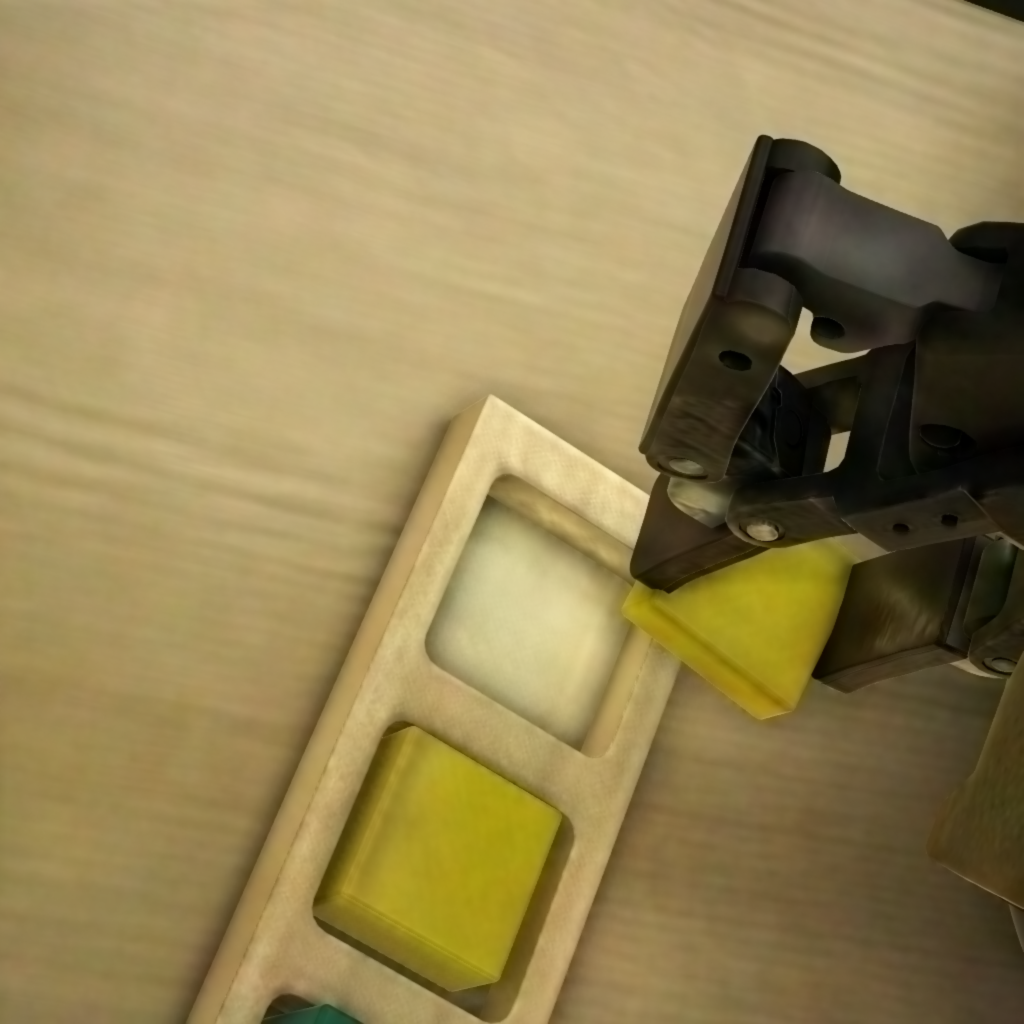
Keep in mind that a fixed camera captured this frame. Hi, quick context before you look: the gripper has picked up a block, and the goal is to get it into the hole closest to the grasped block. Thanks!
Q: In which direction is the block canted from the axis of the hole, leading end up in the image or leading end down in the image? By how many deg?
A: Up, 2 degrees
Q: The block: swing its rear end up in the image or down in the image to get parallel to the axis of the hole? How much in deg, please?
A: Up, 2 degrees
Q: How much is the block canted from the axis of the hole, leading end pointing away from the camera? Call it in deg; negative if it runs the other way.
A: +1
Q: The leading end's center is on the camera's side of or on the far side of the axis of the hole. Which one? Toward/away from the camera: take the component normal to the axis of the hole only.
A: Far side
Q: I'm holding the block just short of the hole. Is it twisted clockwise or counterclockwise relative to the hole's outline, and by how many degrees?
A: Clockwise, 6 degrees.
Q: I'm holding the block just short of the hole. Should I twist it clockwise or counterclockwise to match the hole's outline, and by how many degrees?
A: Counterclockwise, 6 degrees.
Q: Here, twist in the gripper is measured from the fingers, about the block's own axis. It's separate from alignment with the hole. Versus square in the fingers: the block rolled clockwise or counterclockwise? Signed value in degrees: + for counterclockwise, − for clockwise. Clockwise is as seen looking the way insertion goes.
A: -10
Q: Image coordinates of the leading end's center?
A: (726, 593)
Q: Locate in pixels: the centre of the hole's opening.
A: (551, 614)
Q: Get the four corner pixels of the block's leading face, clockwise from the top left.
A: (694, 465), (830, 575), (758, 723), (616, 613)
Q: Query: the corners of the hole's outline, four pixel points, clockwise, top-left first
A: (499, 464), (676, 577), (604, 766), (418, 654)
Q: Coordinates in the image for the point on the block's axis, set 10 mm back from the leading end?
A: (759, 582)
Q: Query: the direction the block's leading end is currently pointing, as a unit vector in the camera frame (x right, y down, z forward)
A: [-0.49, 0.22, 0.85]
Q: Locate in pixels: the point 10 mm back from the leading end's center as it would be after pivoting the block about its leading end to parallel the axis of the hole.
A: (758, 580)
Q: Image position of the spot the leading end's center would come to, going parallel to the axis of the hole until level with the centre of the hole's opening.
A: (660, 620)
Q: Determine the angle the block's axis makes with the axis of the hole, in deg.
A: 2 degrees
